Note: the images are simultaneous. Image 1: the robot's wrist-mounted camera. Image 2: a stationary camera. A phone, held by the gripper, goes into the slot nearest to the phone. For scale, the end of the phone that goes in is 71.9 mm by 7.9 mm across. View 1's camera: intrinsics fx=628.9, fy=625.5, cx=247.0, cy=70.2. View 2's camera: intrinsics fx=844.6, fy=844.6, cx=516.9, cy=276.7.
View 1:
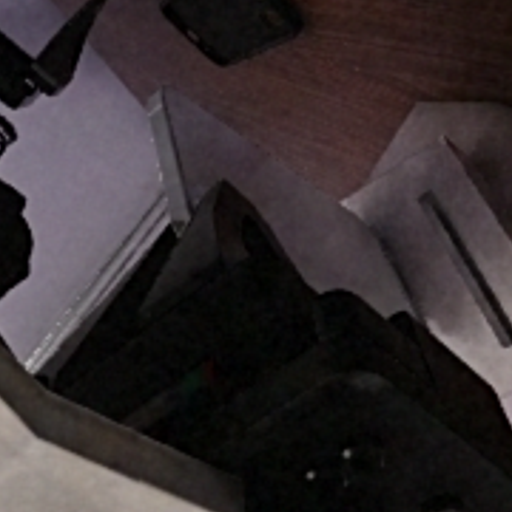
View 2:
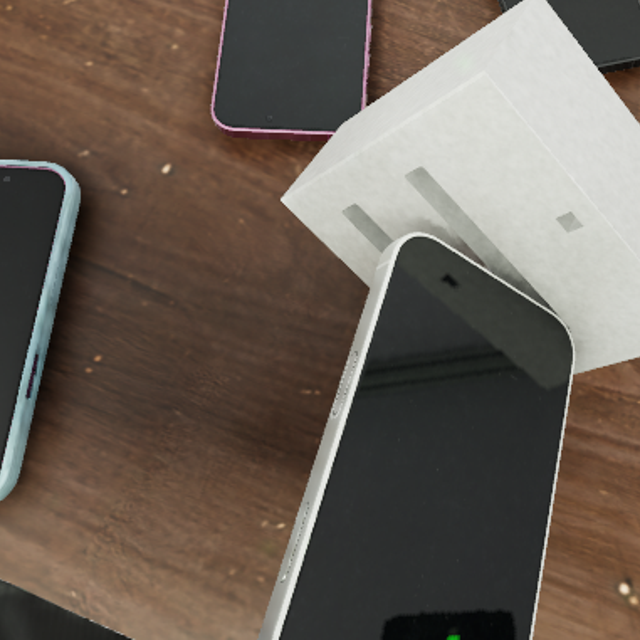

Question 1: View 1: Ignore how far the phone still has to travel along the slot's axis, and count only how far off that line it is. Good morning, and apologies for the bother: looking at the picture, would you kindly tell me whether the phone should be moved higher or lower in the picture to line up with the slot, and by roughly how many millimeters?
Lower, by 3.1 mm
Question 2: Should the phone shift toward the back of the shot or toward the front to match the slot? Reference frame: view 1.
Toward the front
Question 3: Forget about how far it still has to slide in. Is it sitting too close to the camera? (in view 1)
No
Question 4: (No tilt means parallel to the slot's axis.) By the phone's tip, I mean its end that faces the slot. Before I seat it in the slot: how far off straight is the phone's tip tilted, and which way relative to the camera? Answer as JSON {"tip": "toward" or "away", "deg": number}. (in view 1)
{"tip": "toward", "deg": 8}
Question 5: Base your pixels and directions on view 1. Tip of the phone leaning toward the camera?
Yes
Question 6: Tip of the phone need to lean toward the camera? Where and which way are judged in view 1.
No
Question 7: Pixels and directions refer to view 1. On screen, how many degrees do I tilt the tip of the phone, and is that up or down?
11°, up
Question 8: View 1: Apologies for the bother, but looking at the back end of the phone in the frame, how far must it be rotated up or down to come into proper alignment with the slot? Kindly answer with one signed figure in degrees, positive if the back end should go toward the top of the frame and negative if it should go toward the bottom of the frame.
-11°
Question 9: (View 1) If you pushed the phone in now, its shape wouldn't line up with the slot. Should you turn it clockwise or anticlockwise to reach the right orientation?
Turn it clockwise.
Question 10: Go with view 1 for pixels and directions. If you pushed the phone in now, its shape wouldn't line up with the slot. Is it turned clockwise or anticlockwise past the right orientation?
It's turned anticlockwise past it.
